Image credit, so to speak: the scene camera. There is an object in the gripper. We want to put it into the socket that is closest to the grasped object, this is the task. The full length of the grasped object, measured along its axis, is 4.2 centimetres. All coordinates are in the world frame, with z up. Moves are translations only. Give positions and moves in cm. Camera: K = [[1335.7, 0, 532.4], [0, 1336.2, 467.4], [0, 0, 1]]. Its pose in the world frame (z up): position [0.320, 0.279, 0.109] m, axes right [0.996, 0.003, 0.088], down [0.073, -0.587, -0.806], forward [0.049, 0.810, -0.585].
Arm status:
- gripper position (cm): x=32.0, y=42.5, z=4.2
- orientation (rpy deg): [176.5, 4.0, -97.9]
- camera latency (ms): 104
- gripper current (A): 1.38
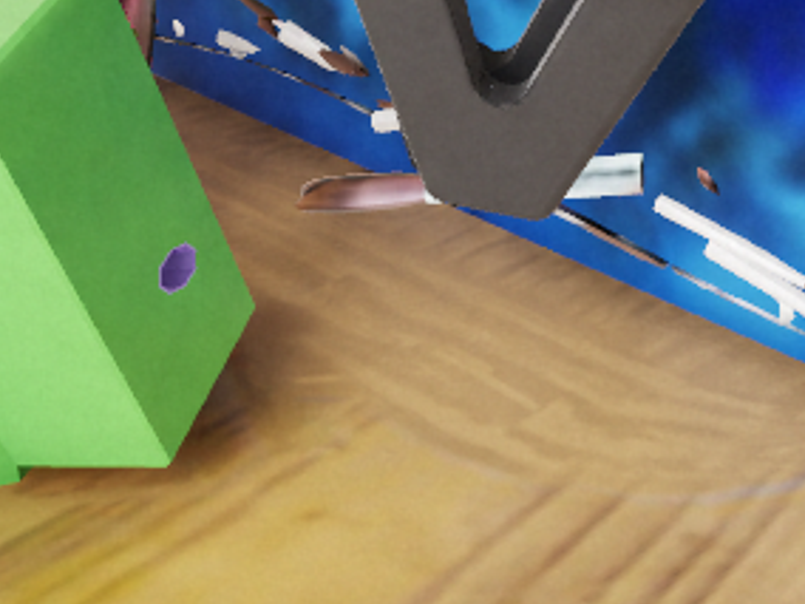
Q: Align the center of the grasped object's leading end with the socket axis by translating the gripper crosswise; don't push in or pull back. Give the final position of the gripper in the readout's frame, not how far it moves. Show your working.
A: Now at x=32.0, y=42.5, z=4.2
Move by x=0.1, y=-0.4, z=-0.7
x: 32.0 + 0.1 = 32.1
y: 42.5 - 0.4 = 42.1
z: 4.2 - 0.7 = 3.5
So: x=32.1, y=42.1, z=3.5
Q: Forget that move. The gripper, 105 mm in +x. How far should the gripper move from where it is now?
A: x=10.5, y=0.0, z=0.0
